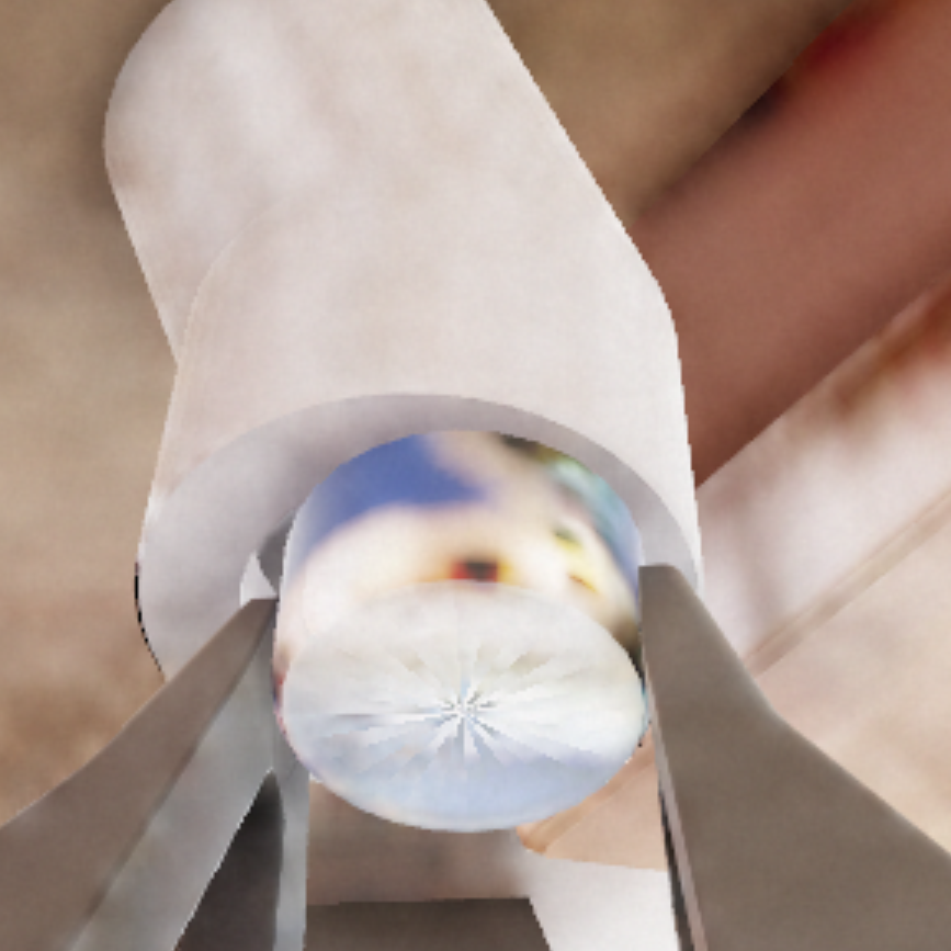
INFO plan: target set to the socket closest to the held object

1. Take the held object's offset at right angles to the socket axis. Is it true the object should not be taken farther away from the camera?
No
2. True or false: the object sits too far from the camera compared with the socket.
False
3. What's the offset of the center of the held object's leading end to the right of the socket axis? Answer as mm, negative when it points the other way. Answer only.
+3.7
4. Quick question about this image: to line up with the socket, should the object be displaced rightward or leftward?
It should be displaced leftward.
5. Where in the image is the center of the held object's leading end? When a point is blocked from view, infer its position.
[464, 568]
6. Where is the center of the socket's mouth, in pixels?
[418, 611]
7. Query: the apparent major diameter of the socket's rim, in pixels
358
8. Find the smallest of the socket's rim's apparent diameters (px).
258
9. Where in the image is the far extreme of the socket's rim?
[415, 735]
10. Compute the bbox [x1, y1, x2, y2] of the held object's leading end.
[286, 431, 642, 691]
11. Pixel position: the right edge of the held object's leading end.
[644, 574]
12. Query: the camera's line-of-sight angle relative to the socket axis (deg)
45
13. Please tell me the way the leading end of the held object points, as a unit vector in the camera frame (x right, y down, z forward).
[0.02, -0.56, 0.83]
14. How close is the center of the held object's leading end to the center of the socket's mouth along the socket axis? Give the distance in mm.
2.0 mm
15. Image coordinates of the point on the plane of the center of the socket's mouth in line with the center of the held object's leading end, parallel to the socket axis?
[464, 551]
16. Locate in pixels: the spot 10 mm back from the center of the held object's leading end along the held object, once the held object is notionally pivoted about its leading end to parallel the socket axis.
[461, 655]
